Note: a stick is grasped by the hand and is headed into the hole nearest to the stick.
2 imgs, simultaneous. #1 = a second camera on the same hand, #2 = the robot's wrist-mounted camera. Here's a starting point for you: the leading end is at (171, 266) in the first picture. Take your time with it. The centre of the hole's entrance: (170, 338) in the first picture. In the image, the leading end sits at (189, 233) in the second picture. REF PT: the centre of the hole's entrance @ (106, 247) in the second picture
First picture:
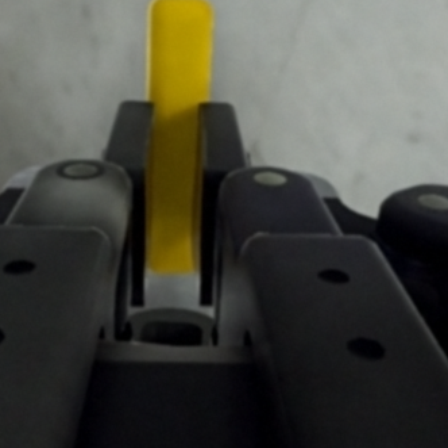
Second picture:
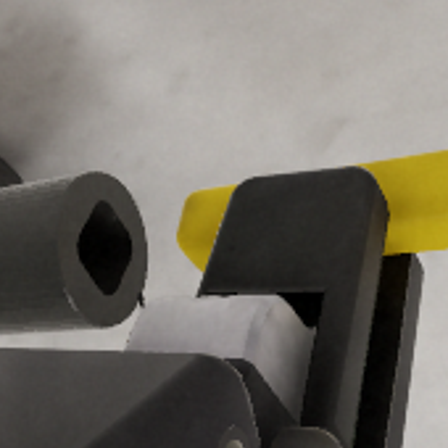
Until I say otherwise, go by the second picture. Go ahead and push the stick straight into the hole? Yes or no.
No. Roll the stick 11° clockwise, as seen from its tail end. Then guide it straight in.
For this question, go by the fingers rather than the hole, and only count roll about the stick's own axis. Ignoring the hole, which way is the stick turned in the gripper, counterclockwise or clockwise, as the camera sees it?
It's turned counterclockwise in the gripper.
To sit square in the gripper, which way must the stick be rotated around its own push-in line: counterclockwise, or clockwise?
It must be rotated clockwise, by 6 degrees.
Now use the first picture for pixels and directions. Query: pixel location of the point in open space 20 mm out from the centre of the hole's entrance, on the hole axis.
(173, 252)
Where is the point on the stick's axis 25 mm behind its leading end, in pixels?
(175, 147)
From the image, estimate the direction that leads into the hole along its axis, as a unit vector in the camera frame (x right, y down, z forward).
[-0.04, 0.94, 0.35]
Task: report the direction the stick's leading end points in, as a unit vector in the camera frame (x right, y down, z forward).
[-0.04, 0.94, 0.34]
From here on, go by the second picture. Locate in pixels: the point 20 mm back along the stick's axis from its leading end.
(305, 218)
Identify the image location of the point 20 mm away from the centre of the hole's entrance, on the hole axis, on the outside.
(207, 234)
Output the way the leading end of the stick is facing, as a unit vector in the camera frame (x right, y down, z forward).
[-0.84, 0.22, 0.49]
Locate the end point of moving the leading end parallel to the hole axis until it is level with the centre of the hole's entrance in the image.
(105, 244)
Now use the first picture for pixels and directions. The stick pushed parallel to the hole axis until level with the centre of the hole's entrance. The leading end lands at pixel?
(168, 337)
